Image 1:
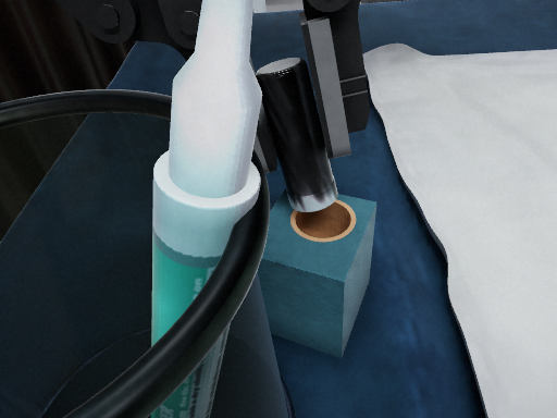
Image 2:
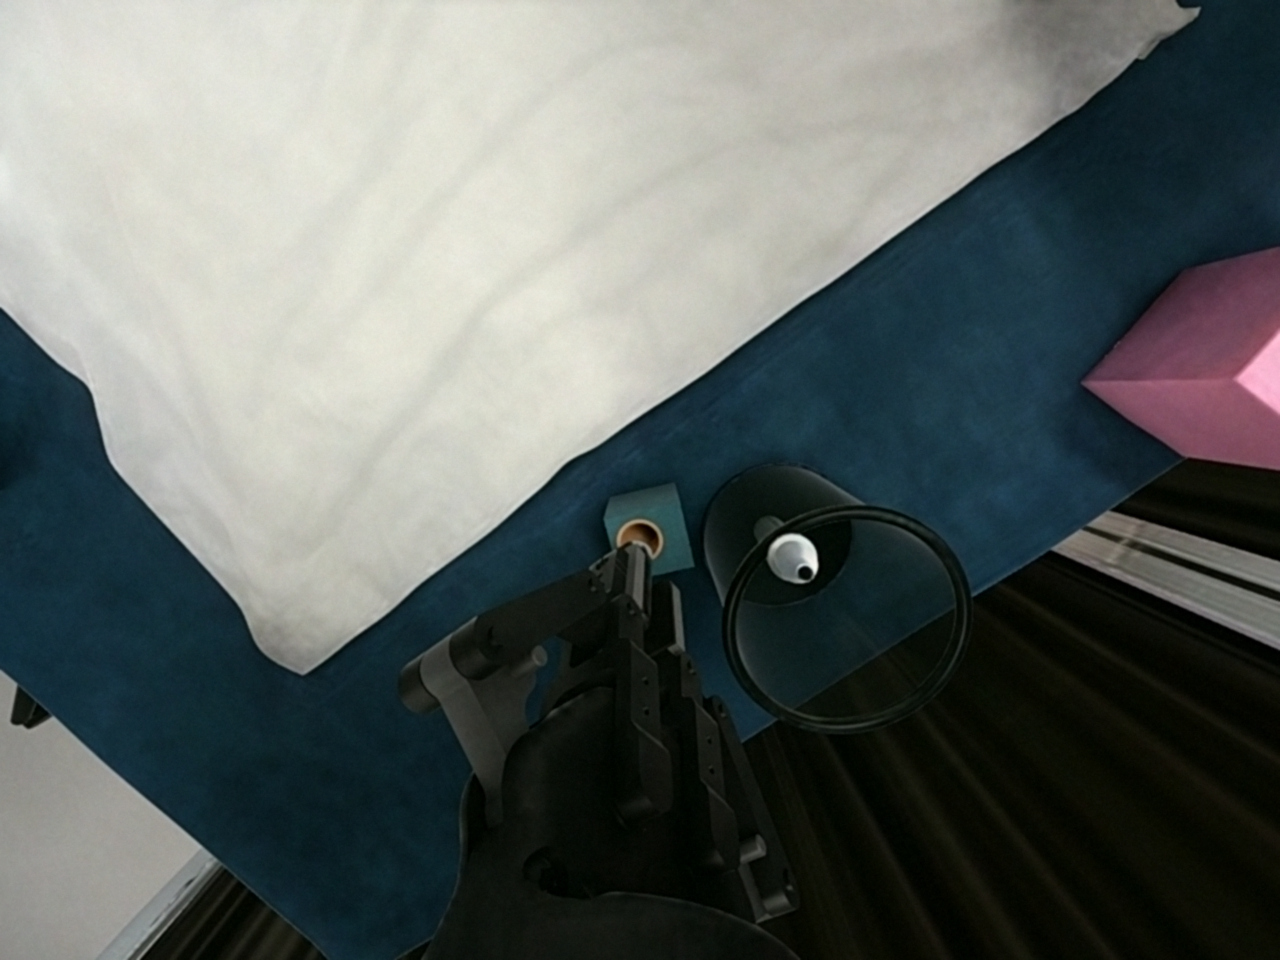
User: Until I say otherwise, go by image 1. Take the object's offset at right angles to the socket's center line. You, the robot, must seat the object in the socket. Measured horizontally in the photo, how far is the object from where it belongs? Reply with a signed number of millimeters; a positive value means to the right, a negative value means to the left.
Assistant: -2.8 mm
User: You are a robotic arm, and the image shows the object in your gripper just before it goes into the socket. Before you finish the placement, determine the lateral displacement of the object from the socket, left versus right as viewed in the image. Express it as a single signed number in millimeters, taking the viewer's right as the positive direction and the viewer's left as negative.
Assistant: -2.8 mm
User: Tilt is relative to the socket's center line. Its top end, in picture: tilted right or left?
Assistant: left
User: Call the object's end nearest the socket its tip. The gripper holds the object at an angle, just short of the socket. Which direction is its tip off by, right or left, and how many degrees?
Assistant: Right, 11 degrees
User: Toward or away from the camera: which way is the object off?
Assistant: Away from the camera
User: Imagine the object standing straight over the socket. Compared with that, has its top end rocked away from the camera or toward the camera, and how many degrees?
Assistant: Away from the camera, 9 degrees.
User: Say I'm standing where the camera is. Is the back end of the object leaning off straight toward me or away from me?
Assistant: Away
